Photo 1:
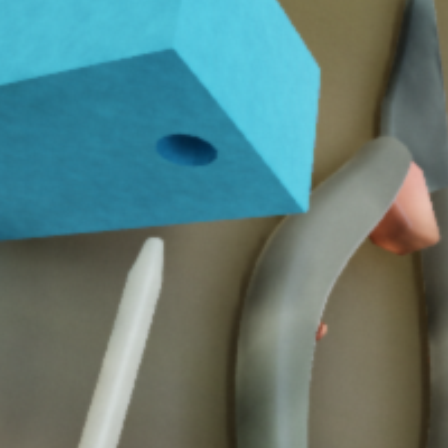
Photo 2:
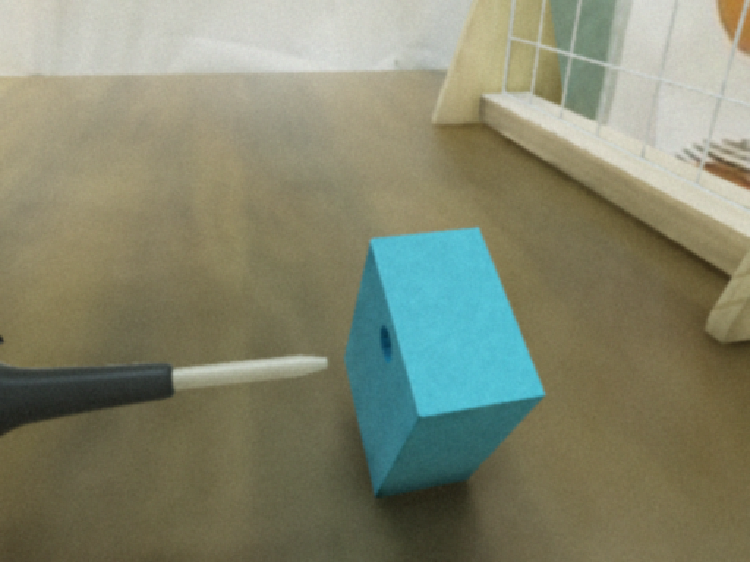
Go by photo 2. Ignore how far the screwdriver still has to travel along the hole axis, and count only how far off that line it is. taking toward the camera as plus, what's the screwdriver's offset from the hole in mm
-2.4 mm

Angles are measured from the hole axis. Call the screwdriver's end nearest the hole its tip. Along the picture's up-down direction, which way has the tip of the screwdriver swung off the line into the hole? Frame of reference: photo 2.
Downward

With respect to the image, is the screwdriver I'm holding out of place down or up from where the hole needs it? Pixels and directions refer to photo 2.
down

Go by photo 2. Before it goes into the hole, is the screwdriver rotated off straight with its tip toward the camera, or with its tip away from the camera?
It's rotated with its tip toward the camera.

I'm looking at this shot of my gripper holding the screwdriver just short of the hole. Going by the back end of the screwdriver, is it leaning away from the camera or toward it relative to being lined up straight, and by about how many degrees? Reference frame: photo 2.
Away from the camera, 5°
